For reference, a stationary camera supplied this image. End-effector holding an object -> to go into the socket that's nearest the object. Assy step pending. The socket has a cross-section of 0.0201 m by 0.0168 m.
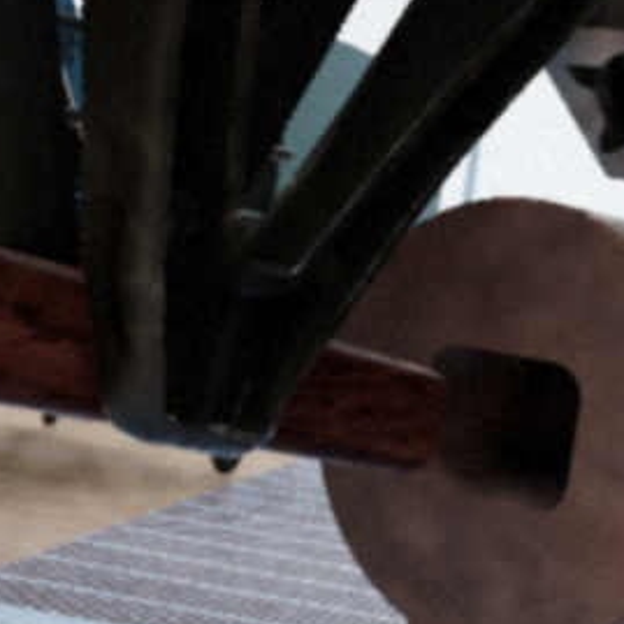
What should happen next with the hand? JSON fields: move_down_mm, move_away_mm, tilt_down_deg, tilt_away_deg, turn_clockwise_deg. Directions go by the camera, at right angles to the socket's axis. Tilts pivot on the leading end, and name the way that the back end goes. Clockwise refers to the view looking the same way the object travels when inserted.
{"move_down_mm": 2.0, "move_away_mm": -5.8, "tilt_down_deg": 9, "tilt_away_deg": 3, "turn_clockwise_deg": 1}
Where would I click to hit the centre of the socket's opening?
x=496, y=427
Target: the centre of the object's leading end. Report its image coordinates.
x=395, y=416
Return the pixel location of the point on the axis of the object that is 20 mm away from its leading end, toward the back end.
x=267, y=388
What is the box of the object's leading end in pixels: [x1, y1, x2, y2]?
[337, 362, 455, 471]
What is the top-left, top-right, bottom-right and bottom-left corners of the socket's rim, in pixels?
x=434, y=338, x=585, y=369, x=561, y=520, x=413, y=481
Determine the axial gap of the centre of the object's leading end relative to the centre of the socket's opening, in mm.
10.5 mm
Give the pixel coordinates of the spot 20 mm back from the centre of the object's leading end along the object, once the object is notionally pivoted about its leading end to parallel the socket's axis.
x=259, y=424
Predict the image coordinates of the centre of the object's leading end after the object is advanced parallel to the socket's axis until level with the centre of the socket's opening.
x=452, y=412
